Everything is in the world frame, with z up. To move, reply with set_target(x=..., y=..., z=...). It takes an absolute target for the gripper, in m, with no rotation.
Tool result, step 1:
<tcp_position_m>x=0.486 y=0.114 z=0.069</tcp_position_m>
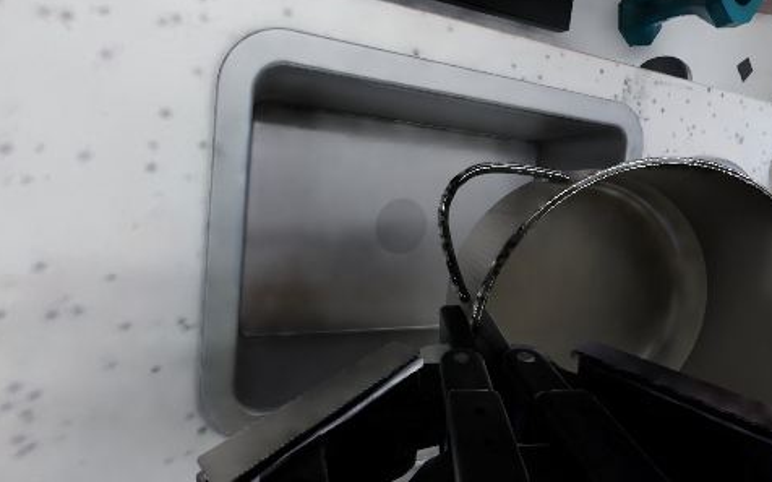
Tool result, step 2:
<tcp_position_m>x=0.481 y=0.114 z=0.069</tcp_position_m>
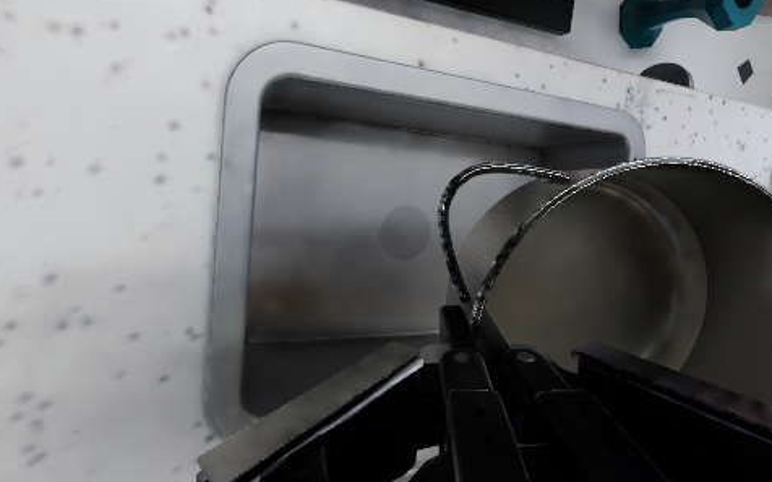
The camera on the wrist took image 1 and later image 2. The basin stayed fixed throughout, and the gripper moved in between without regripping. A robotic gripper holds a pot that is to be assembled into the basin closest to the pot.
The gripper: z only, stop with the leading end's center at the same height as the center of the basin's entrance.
set_target(x=0.481, y=0.114, z=0.023)

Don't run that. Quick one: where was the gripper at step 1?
x=0.486 y=0.114 z=0.069
